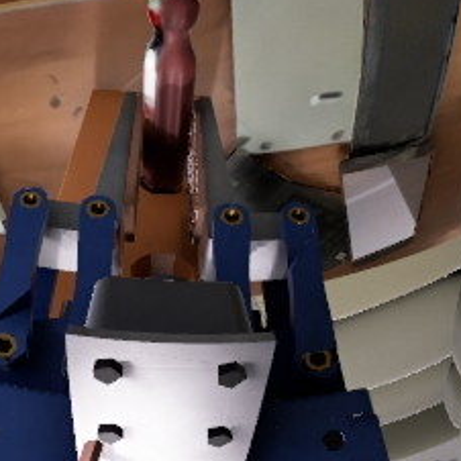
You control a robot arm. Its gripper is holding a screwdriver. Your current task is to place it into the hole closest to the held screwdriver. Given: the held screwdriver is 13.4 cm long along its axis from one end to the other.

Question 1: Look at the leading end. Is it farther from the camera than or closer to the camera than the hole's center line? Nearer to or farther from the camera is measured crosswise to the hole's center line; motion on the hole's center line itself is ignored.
closer

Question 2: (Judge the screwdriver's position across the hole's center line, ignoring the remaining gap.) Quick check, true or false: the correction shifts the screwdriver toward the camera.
False

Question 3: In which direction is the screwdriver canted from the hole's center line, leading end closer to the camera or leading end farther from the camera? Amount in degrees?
5.8 deg farther

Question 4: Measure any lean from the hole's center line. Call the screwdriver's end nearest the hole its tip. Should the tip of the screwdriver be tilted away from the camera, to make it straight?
No

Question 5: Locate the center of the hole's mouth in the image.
[164, 177]

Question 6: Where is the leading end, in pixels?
[163, 175]

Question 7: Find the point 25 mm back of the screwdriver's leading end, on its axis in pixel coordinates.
[166, 130]

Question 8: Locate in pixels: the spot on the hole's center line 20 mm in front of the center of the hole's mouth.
[166, 140]

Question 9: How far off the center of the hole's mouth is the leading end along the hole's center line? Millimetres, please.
5 mm

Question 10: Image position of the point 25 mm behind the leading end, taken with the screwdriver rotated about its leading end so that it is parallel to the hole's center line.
[166, 126]

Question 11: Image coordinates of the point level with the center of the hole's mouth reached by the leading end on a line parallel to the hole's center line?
[163, 183]
